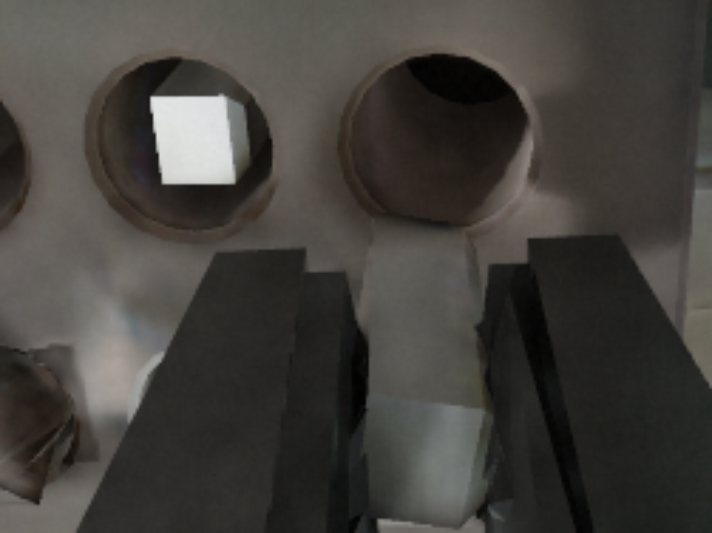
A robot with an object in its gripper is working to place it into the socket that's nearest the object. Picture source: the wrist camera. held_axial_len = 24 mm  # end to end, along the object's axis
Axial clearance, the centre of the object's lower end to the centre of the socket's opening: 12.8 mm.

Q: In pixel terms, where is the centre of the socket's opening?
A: (440, 147)
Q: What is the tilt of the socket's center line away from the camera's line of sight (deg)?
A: 19°
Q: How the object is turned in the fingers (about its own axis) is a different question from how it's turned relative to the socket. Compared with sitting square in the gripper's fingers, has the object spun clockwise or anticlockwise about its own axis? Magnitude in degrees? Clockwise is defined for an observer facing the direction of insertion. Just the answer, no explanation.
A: clockwise, 12°
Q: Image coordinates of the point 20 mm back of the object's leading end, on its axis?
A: (424, 426)
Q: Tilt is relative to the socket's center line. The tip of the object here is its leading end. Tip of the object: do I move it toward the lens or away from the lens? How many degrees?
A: Toward the lens, 4°
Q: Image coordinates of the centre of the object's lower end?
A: (417, 268)
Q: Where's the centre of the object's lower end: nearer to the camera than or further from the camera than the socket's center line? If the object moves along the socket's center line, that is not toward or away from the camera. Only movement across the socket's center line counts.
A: further
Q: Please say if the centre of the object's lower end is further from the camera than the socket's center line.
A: yes
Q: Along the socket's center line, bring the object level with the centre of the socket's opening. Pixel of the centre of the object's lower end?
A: (437, 189)
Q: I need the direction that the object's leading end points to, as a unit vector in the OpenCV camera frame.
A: [-0.01, -0.48, 0.87]
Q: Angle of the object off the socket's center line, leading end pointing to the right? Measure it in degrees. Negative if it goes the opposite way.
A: -6
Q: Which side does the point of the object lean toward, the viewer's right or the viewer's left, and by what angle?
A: The viewer's left, 6°
